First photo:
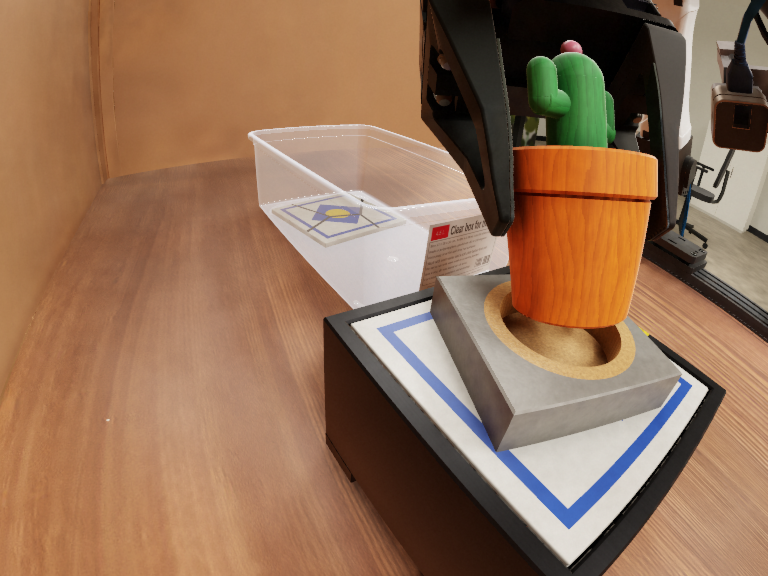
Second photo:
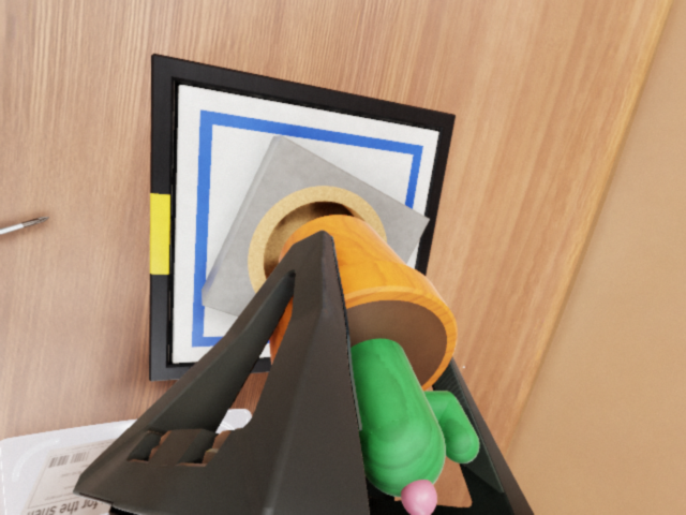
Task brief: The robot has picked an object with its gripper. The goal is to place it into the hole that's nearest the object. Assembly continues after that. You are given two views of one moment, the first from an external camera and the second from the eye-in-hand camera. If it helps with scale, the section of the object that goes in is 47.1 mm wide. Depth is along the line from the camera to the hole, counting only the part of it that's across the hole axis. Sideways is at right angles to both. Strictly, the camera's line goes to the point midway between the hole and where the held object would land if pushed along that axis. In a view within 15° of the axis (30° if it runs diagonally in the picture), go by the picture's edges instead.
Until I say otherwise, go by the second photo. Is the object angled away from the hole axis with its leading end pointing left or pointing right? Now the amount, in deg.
right, 6°

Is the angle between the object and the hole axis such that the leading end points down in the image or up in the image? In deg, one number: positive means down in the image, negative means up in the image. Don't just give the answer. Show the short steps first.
Leading end at (331, 260)
50 mm back along its center line: (364, 349)
If it were straight, that would be at (384, 306)
The difference has a component of 43.6 px down in the image
At about 2.94 px/mm, that's 43.6 / 2.94 = 14.8 mm
Its back end leans asin(14.8 / 50) = 17° that way, so its leading end points up in the image
Answer: -17

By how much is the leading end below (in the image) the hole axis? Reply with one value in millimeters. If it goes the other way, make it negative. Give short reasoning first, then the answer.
Leading end at (331, 260), hole at (322, 259)
Gap along the axis ≈ 7.7 mm
Pushed straight in, it lands at (325, 256)
Its miss has a component of 3.1 px up in the image
Scale that way ≈ 2.19 px/mm
Offset = 3.1 / 2.19 = 1.4 mm
Answer: -1.4

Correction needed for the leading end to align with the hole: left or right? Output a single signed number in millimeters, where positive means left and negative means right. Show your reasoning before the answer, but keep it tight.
Leading end at (331, 260), hole at (322, 259)
Gap along the axis ≈ 7.7 mm
Pushed straight in, it lands at (325, 256)
Its miss has a component of 3.8 px right
Scale that way ≈ 2.2 px/mm
Offset = 3.8 / 2.2 = 1.7 mm
Answer: 1.7
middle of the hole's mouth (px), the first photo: (562, 321)
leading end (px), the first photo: (569, 308)
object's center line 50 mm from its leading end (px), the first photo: (577, 170)
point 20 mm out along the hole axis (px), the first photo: (579, 277)
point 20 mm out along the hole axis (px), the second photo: (337, 273)
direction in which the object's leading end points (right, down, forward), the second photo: [-0.23, -0.55, 0.80]
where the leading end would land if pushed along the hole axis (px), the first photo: (563, 325)

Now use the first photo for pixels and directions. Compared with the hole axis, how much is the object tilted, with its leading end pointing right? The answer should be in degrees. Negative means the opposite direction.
15

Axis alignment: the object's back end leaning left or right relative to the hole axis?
left
